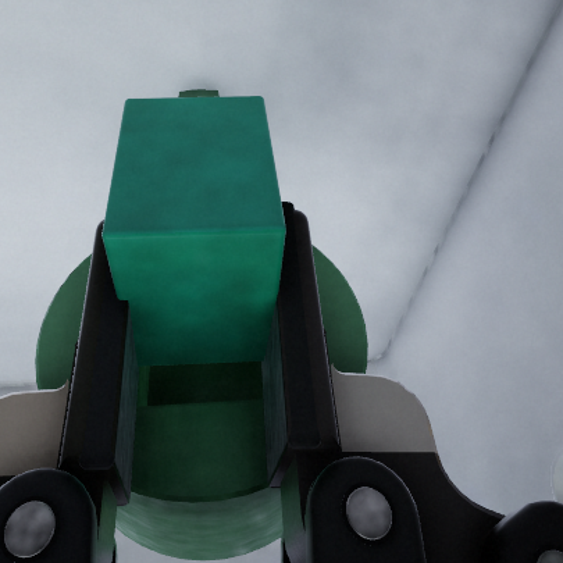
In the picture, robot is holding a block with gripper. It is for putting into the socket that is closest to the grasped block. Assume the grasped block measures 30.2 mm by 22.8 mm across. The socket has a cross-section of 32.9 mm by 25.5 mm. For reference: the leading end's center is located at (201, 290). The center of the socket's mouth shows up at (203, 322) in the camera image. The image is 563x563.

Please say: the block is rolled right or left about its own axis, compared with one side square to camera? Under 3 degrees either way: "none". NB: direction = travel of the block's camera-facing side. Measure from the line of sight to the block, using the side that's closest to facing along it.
none

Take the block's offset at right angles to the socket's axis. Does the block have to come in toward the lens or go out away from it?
in

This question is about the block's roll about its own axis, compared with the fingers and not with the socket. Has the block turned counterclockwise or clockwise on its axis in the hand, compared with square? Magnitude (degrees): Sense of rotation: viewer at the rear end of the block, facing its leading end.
Counterclockwise, 1 degree

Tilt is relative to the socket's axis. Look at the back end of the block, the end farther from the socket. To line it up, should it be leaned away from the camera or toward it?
Away

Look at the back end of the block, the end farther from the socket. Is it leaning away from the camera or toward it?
Toward it
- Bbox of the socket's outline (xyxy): [130, 256, 277, 407]
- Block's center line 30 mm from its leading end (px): (195, 168)
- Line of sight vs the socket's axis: 34 degrees
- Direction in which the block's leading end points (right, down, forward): [-0.01, 0.72, 0.70]
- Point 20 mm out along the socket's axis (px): (197, 254)
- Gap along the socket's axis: 9.1 mm
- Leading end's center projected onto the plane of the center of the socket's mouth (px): (204, 318)
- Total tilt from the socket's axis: 2 degrees
